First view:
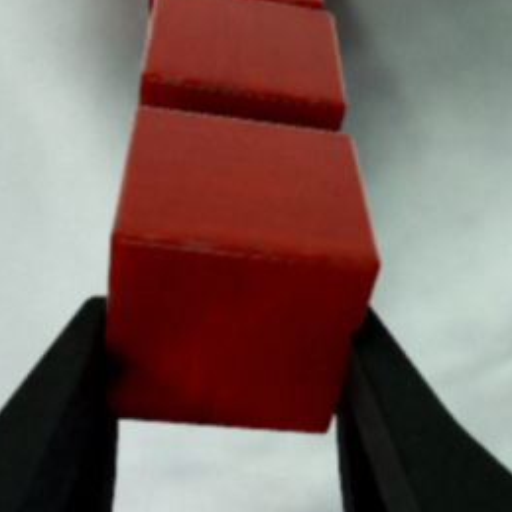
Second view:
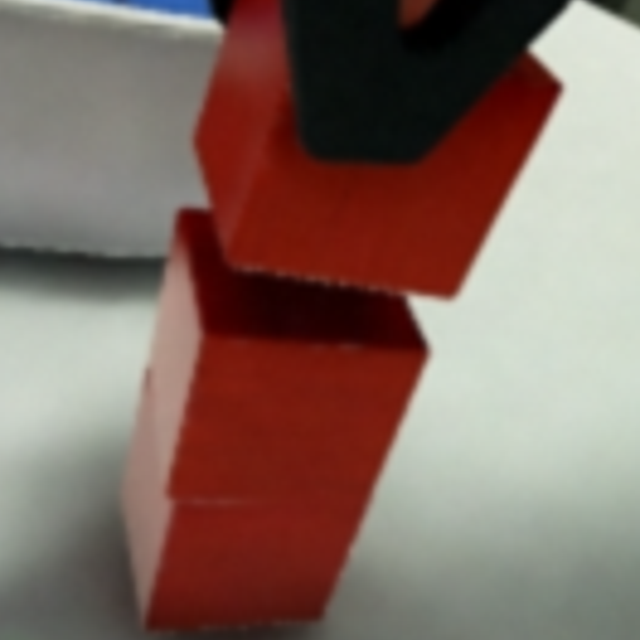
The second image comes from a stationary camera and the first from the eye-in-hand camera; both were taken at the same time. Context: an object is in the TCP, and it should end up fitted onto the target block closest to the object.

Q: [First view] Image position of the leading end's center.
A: (232, 207)

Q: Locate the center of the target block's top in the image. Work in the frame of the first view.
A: (231, 173)

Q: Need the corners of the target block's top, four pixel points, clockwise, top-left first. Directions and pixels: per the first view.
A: (139, 71), (350, 105), (306, 256), (126, 233)

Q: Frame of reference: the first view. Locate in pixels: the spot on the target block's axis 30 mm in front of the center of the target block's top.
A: (227, 306)

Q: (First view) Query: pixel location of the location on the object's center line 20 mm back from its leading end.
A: (232, 291)

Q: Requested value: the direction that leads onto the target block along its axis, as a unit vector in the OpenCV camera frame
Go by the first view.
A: [-0.04, -0.69, 0.72]

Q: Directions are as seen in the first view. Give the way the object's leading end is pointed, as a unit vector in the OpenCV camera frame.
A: [-0.06, -0.63, 0.77]

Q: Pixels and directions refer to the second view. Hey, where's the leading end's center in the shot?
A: (316, 219)

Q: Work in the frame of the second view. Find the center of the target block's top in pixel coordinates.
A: (299, 272)

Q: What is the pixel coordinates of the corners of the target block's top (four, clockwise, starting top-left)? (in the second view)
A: (177, 202), (375, 223), (436, 351), (203, 334)

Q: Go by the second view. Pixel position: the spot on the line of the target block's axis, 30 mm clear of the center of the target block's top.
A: (358, 74)

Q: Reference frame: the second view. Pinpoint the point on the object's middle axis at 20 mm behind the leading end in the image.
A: (369, 85)

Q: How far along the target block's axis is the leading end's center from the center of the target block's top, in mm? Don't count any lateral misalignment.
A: 9.0 mm

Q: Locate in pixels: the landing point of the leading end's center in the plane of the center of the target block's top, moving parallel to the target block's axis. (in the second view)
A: (300, 273)

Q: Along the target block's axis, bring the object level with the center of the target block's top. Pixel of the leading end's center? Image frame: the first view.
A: (232, 172)

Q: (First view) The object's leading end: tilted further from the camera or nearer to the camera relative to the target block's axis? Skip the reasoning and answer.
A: Further

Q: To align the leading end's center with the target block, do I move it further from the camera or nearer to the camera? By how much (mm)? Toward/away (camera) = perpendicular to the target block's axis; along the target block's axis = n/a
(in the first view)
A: 0.1 mm further

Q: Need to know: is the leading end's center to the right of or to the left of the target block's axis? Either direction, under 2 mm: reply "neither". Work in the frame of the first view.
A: neither

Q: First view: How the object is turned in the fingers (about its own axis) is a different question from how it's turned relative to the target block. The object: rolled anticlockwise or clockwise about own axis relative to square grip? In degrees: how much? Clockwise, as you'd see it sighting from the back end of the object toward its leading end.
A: 8° clockwise
